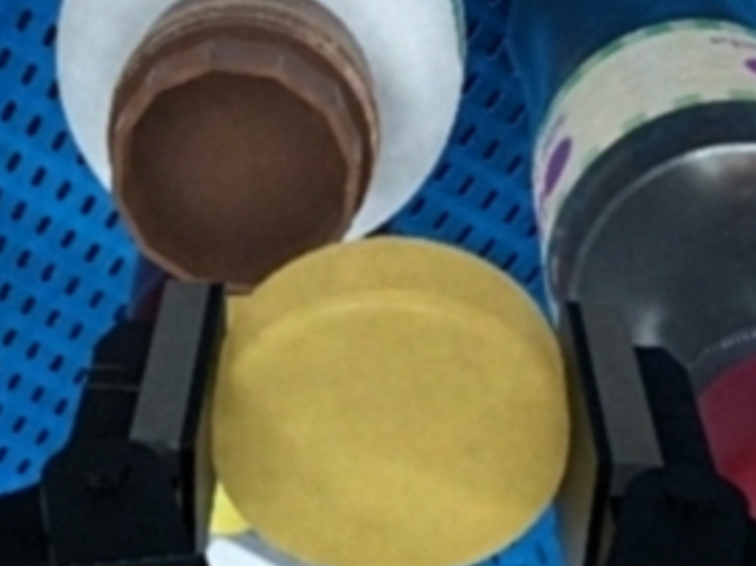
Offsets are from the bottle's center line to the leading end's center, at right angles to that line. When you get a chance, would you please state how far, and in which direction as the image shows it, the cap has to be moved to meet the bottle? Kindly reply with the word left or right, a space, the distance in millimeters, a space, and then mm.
left 23 mm
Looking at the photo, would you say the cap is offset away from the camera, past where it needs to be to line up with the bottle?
Yes
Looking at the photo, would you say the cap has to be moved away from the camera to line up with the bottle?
No
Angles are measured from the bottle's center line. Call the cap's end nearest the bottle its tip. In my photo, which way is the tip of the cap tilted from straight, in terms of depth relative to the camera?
Toward the camera
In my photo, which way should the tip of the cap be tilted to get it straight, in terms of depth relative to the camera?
Away from the camera
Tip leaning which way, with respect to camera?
Toward the camera.
